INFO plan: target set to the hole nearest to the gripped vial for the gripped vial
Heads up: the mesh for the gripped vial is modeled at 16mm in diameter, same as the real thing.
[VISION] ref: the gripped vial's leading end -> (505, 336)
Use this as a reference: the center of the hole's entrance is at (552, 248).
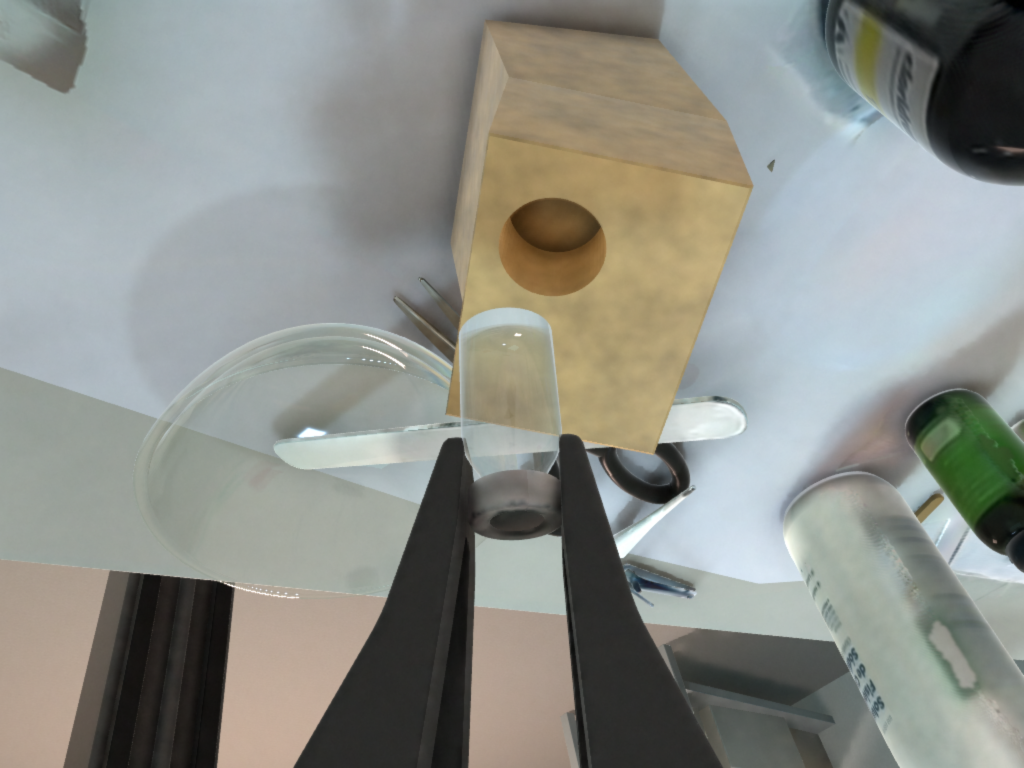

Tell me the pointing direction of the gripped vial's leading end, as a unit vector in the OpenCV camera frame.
[-0.05, -0.84, 0.54]
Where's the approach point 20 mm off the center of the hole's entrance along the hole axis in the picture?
(546, 298)
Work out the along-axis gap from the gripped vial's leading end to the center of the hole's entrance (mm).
30 mm
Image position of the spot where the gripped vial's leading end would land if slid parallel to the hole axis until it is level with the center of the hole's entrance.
(520, 257)
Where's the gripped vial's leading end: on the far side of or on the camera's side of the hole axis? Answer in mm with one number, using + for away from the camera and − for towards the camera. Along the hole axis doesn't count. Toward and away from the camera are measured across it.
3
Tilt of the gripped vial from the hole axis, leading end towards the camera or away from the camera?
Towards
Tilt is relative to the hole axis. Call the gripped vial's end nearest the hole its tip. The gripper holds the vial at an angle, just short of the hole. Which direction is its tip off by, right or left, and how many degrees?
Left, 11 degrees
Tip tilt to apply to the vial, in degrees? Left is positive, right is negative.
-11°
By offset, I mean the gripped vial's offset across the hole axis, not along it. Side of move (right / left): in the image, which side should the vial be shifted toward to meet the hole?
Right
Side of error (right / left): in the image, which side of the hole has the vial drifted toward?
Left
